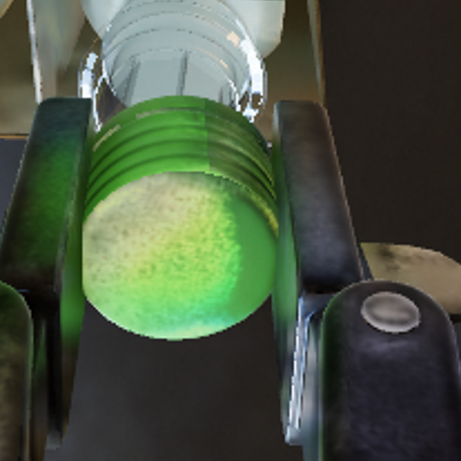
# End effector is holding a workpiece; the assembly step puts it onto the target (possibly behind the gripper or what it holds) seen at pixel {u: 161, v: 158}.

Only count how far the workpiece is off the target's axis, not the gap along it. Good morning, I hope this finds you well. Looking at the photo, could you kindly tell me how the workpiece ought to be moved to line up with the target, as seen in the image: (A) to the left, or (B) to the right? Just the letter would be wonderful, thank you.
A

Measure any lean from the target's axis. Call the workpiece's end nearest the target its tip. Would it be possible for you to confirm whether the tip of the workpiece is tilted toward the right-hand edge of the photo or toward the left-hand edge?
It is tilted toward the left-hand edge.
